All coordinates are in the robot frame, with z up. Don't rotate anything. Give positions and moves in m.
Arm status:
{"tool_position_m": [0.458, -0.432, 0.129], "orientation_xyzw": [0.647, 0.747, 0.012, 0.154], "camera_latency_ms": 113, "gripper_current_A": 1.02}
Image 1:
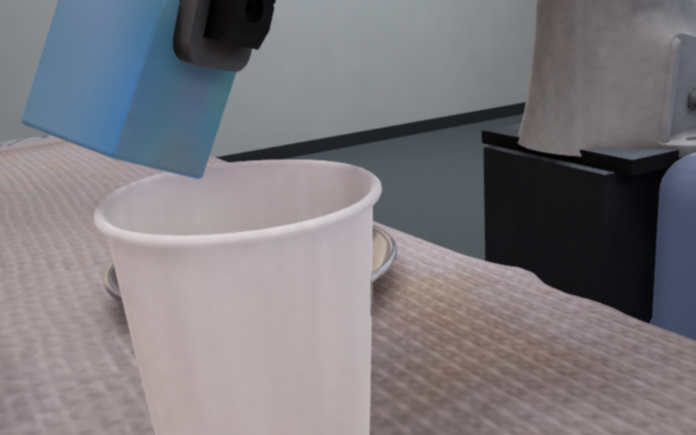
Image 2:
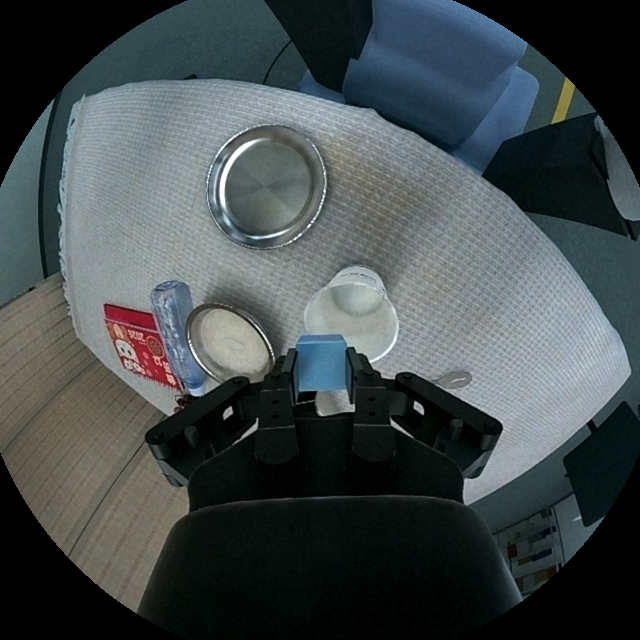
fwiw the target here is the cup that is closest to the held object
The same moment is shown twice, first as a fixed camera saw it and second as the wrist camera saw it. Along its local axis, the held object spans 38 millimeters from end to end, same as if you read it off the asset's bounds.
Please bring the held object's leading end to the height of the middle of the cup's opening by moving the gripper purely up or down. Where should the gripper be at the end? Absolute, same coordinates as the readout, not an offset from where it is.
[0.458, -0.432, 0.115]
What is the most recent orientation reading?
[0.647, 0.747, 0.012, 0.154]
